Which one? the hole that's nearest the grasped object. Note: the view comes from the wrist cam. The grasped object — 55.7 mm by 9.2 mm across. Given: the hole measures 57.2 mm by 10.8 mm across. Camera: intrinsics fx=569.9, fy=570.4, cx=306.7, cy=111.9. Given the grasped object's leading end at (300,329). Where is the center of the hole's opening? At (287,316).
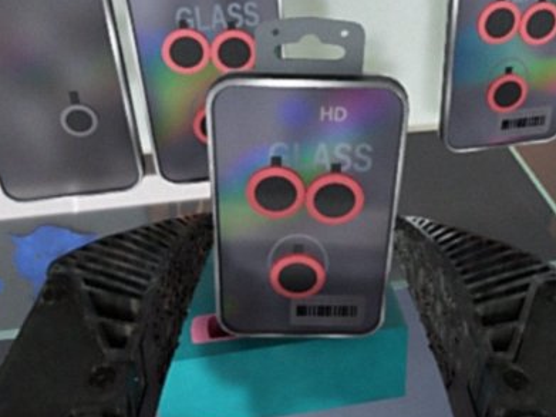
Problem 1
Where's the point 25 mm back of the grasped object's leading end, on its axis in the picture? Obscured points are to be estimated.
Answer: (302,271)

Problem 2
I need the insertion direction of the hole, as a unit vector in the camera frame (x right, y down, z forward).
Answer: [0.05, 0.89, 0.46]

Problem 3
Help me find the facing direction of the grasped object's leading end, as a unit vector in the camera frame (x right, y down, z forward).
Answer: [-0.03, 0.90, 0.43]

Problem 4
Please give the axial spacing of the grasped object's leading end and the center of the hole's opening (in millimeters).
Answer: 5.4

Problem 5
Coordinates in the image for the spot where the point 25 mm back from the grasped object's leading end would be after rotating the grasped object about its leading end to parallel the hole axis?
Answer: (296,272)

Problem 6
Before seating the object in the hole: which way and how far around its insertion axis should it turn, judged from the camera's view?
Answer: counterclockwise 7.3°

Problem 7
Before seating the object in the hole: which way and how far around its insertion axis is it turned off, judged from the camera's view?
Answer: clockwise 7.3°

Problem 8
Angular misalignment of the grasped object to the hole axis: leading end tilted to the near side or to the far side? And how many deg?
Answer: 1.0° to the near side

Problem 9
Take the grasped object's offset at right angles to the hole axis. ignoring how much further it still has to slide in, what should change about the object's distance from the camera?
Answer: make it farther

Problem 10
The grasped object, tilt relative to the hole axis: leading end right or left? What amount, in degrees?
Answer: 4.5° left

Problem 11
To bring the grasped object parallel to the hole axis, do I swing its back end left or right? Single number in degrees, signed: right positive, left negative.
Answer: -4.5

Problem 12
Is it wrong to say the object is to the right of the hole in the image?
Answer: No

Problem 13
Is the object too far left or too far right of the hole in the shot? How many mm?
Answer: Right, 4.0 mm

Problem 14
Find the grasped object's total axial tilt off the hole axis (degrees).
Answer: 4.6
